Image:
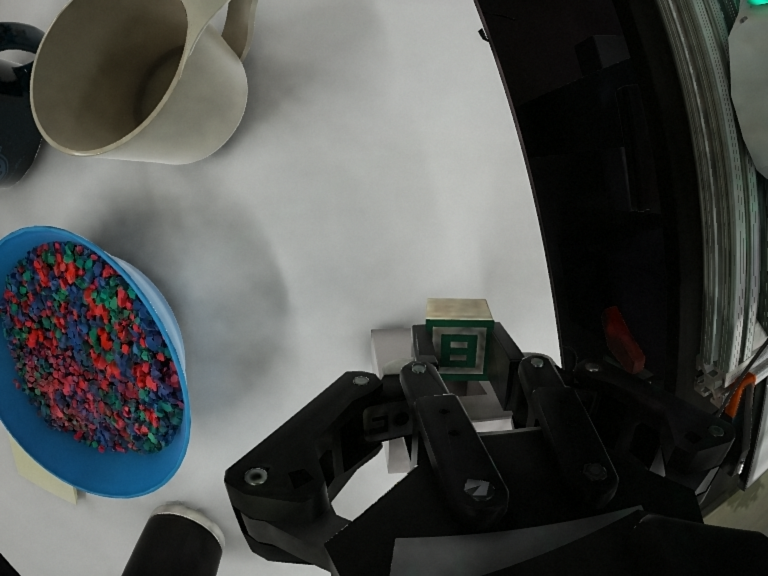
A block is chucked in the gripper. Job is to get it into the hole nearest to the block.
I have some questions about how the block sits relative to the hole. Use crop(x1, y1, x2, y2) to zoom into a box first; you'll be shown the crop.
crop(390, 270, 560, 440)
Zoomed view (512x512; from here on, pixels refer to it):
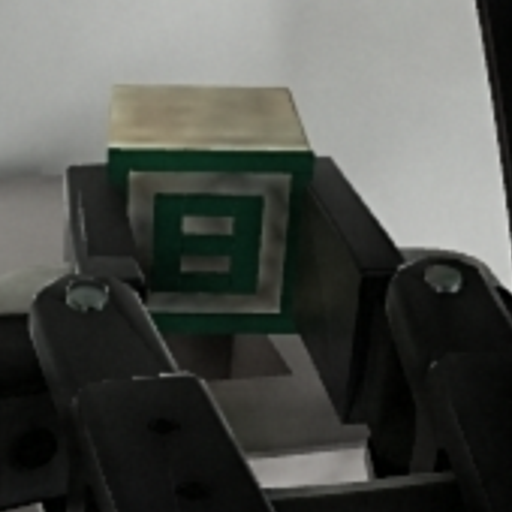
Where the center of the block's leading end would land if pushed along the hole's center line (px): (193, 336)

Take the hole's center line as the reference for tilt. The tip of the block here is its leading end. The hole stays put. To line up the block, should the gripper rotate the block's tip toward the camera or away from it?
Rotate the tip 4° toward the camera.

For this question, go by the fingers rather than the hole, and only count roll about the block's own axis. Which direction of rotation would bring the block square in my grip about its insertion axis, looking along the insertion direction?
Counterclockwise

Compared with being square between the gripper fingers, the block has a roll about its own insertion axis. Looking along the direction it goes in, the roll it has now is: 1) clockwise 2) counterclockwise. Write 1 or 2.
1

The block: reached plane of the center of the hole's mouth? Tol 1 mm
No
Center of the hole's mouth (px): (174, 336)

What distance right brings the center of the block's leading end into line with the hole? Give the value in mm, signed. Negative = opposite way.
-2.9

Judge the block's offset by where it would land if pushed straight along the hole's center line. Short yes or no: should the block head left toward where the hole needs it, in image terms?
Yes
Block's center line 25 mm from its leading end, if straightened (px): (208, 131)
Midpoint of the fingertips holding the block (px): (198, 223)
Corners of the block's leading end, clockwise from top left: (108, 244), (278, 247), (298, 334), (103, 331)

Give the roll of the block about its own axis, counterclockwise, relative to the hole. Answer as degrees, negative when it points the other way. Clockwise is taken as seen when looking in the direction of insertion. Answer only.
-12

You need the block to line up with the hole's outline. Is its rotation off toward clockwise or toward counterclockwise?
It's off toward clockwise.
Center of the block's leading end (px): (197, 287)
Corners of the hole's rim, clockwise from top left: (65, 300), (238, 291), (294, 374), (98, 388)
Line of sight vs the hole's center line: 63°
